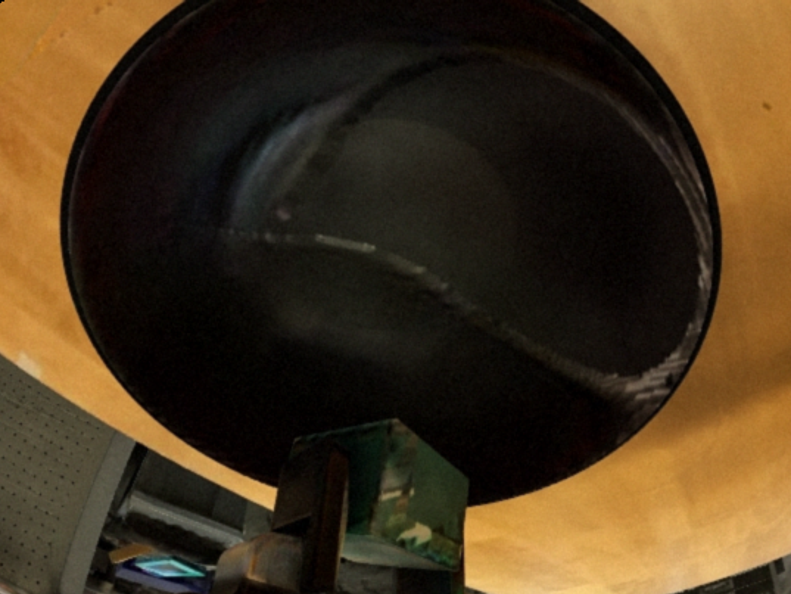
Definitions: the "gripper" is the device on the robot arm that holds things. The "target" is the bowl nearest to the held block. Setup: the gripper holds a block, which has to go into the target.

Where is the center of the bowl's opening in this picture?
(366, 358)

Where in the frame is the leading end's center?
(381, 457)

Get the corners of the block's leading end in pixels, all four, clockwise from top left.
(292, 436), (397, 415), (471, 478), (371, 485)

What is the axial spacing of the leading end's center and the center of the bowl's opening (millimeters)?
6.4 mm

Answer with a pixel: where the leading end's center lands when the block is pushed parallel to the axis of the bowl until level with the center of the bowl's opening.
(383, 439)

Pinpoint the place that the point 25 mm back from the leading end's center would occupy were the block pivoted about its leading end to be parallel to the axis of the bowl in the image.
(373, 537)

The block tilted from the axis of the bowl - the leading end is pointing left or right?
right

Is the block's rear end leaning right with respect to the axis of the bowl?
no

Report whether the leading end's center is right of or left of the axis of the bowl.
right

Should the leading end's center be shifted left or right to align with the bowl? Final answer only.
left

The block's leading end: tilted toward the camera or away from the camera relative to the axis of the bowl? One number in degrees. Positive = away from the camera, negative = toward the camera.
-9

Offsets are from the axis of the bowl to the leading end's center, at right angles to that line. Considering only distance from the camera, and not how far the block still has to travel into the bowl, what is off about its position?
It is too far from the camera

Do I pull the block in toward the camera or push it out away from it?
Pull it in toward the camera, 33.4 mm.

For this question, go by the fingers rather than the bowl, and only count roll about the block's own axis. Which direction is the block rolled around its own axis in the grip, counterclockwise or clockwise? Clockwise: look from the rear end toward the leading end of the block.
clockwise
